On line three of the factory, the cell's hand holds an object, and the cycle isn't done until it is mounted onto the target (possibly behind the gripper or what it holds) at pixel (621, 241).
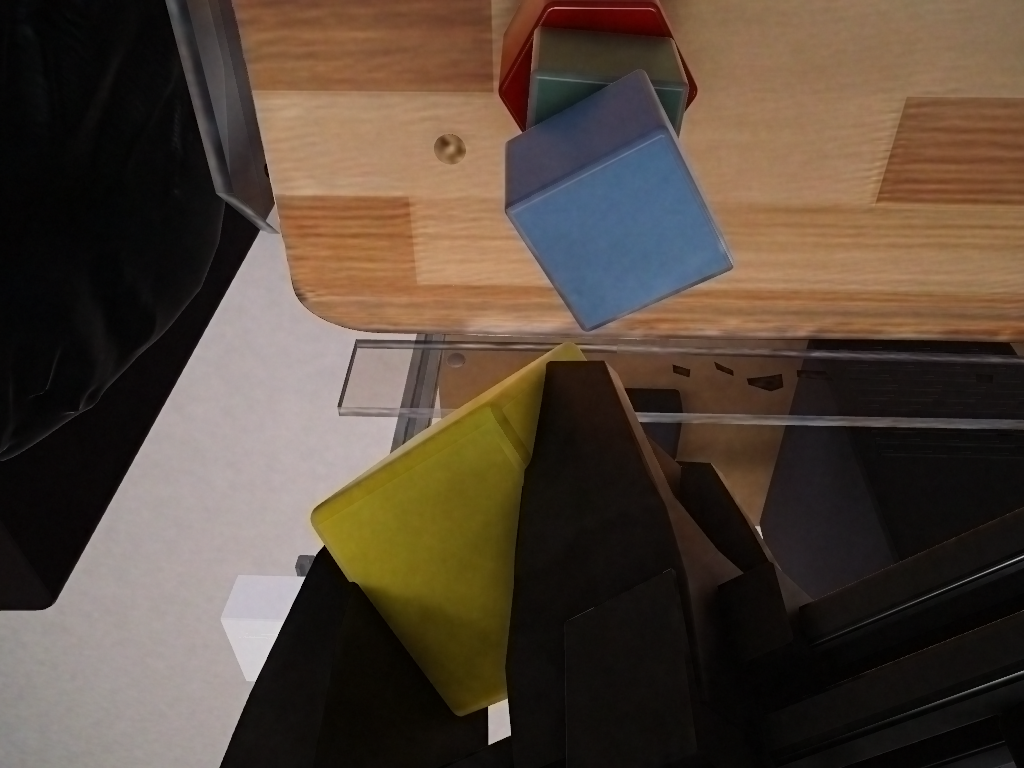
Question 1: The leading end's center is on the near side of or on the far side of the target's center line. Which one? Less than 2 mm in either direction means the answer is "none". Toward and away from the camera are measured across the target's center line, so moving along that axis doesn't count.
far side
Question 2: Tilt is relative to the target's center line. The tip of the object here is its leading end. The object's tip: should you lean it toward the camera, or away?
toward
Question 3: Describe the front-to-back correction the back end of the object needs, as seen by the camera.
Leaning away from the camera
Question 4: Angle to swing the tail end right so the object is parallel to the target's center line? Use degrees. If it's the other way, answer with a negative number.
17
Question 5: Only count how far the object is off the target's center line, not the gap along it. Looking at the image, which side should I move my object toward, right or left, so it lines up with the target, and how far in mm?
Right, 12 mm
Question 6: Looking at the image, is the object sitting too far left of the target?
Yes
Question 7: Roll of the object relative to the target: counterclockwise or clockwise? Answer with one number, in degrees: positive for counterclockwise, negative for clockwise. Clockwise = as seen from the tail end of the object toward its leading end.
10
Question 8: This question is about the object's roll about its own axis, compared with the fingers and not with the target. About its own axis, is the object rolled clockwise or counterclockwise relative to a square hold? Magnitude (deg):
clockwise, 2°
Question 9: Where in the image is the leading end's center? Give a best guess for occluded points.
[550, 477]
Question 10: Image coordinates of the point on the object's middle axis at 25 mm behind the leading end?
[475, 562]
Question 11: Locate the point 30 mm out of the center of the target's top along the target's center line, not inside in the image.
[633, 352]
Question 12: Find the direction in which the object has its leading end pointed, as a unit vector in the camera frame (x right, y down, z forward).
[0.37, -0.28, 0.88]
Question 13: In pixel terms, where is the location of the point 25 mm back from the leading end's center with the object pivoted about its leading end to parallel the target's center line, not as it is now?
[547, 634]
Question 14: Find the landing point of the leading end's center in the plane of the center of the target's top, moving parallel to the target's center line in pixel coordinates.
[553, 303]
